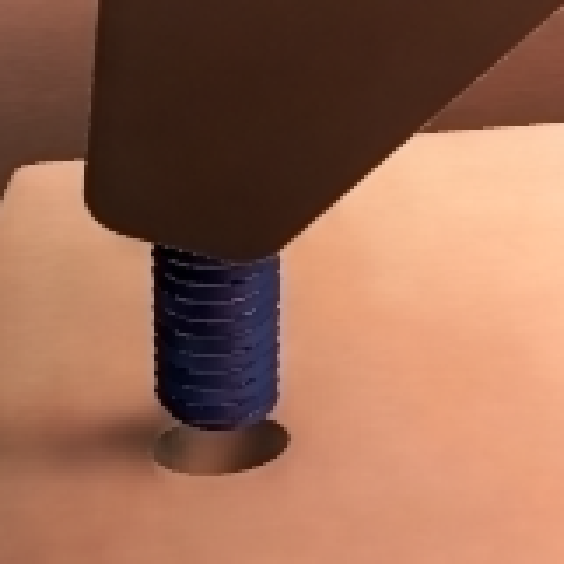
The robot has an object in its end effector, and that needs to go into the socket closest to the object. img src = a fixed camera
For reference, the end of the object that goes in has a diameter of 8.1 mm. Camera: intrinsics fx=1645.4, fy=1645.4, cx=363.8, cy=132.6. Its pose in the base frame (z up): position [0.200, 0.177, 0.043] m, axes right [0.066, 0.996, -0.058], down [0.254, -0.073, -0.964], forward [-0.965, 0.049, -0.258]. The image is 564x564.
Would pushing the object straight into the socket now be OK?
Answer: No. Tilt the object's top 4 degrees left and 13 degrees farther from the camera, pivoting on its leading end. Then guide it straight in.

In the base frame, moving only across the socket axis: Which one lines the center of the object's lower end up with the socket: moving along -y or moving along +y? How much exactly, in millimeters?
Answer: 0.1 mm -y

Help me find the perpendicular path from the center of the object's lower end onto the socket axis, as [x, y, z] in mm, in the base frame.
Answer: [-0.1, -0.1, 0.0]

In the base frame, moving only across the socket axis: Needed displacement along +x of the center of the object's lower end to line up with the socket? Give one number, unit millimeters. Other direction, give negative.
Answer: -0.1

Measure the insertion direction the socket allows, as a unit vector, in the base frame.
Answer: [0.00, 0.00, -1.00]

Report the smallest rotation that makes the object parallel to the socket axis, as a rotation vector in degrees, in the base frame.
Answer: [5, -13, 0]

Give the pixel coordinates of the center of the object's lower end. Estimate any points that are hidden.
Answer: [217, 395]

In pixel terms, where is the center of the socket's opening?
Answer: [220, 442]

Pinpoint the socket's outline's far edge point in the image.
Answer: [217, 414]

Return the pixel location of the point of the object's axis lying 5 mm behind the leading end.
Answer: [216, 332]

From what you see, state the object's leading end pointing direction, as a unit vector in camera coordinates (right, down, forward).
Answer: [-0.04, 0.88, 0.47]

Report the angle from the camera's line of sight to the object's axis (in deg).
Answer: 53

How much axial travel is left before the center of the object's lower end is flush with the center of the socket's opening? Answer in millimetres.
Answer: 3.4 mm

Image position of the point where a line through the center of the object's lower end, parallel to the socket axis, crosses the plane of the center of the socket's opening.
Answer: [221, 443]
